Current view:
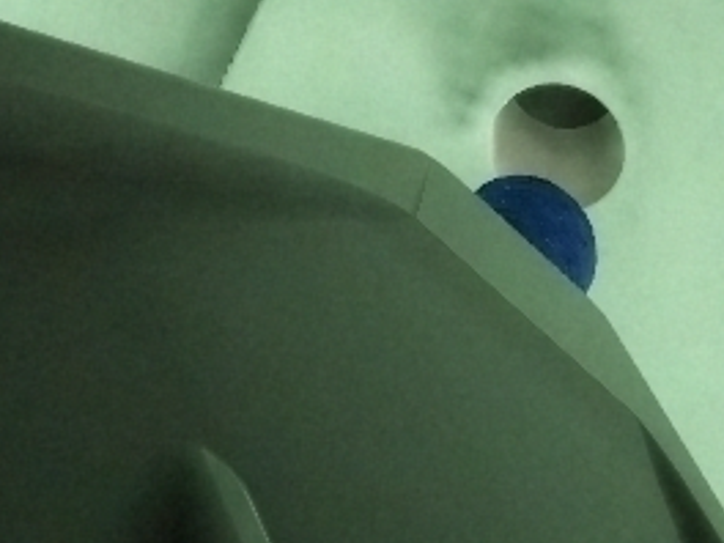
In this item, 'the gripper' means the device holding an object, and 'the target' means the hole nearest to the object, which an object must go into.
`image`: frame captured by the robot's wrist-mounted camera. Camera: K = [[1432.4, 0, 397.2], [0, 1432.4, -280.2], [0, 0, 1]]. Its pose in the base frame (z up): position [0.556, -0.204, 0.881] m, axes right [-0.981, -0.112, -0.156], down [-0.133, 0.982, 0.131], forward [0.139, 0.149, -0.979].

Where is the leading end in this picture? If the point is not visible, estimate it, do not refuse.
(524, 246)
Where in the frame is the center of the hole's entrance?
(555, 149)
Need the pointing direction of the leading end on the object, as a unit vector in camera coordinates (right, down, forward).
[0.27, 0.03, 0.96]
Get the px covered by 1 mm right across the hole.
15.1
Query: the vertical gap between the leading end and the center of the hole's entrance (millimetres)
16
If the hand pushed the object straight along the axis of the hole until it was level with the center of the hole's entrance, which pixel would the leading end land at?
(540, 130)
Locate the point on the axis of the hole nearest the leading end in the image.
(542, 268)
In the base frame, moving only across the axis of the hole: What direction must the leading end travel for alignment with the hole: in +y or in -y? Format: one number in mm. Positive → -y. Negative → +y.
-1
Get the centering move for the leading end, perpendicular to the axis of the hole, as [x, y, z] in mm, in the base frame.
[-1.1, 1.1, 0.0]
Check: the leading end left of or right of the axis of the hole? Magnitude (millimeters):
1 mm left
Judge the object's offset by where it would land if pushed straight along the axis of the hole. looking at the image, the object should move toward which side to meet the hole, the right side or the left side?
the right side
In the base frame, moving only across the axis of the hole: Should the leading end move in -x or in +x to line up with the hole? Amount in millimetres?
1 mm -x
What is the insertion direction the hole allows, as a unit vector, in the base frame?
[0.00, 0.00, -1.00]
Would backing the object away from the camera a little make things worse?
No
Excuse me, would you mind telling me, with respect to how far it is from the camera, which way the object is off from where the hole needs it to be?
Too near the camera
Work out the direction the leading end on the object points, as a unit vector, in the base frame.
[-0.14, 0.15, -0.98]
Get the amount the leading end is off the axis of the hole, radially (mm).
2
